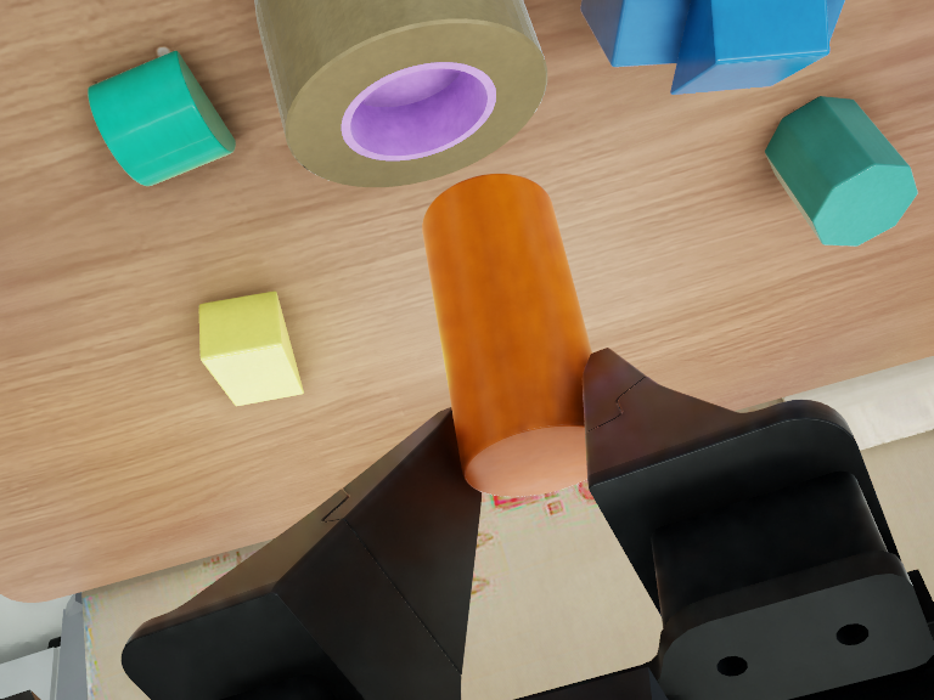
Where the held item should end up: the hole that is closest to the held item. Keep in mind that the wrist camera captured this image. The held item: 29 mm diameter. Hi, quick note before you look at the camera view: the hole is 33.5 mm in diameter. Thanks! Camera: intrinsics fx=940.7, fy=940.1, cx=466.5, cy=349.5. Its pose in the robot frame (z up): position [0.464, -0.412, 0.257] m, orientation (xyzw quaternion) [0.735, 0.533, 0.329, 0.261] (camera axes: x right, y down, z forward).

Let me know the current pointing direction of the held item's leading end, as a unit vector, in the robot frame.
[-0.13, 0.08, -0.99]

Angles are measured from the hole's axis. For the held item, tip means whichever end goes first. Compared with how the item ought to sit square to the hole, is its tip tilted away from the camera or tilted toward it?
Away from the camera
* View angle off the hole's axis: 57°

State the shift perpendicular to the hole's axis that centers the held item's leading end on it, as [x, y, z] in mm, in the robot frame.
[5.7, -7.5, -2.3]
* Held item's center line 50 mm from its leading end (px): (530, 416)
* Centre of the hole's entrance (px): (419, 115)

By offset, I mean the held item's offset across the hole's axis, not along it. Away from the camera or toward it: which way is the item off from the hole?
toward
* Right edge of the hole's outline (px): (487, 93)
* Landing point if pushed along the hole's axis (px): (446, 90)

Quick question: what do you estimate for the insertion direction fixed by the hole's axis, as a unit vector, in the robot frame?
[-0.37, 0.00, -0.93]

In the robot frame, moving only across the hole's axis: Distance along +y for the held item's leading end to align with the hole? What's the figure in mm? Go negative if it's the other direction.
-8

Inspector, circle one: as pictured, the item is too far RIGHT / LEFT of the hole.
Right

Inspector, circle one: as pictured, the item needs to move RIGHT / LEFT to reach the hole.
Left
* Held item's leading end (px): (487, 218)
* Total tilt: 15°
